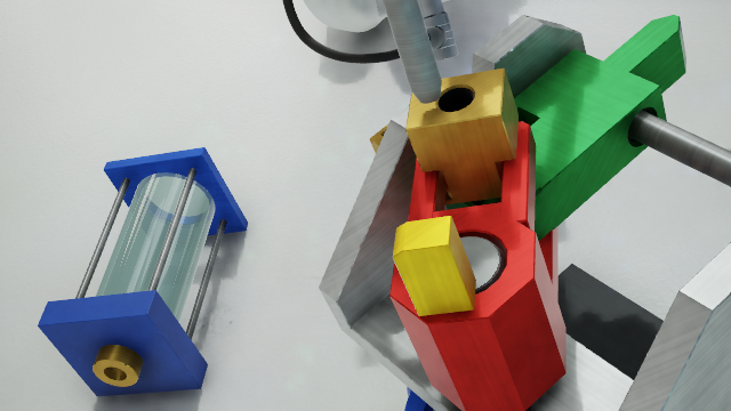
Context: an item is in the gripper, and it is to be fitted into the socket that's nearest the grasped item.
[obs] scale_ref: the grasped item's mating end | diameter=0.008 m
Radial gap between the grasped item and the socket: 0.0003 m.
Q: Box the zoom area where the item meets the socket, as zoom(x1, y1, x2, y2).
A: zoom(370, 0, 540, 170)
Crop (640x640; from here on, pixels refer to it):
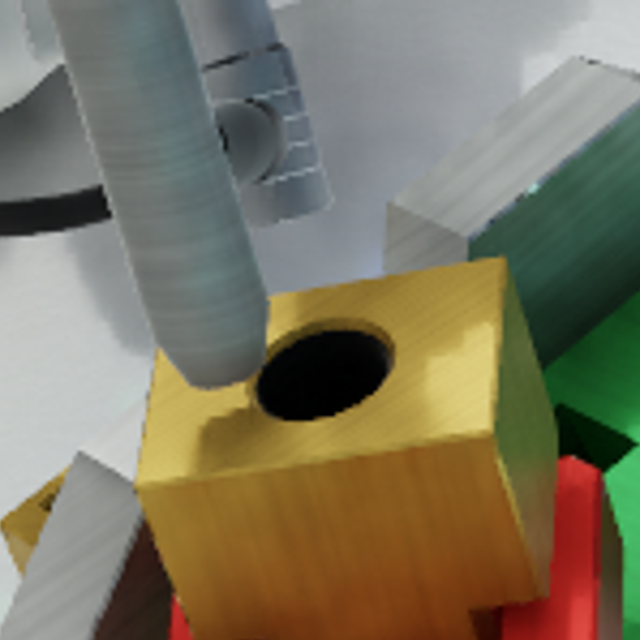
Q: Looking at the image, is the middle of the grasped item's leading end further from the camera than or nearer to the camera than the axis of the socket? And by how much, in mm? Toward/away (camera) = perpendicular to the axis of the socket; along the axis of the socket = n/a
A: nearer, 2 mm
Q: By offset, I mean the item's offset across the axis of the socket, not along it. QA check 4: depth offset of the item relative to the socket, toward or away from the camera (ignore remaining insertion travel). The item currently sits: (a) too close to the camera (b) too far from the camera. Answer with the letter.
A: a
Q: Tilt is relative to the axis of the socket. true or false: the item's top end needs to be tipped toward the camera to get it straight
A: true
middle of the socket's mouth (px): (320, 369)
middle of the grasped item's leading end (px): (228, 376)
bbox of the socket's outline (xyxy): [256, 324, 385, 415]
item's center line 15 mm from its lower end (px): (161, 160)
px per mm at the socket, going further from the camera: 9.5
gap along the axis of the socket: 4 mm
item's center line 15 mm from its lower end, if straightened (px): (162, 198)
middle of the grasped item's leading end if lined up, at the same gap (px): (305, 327)
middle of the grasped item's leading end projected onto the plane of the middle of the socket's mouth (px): (243, 418)
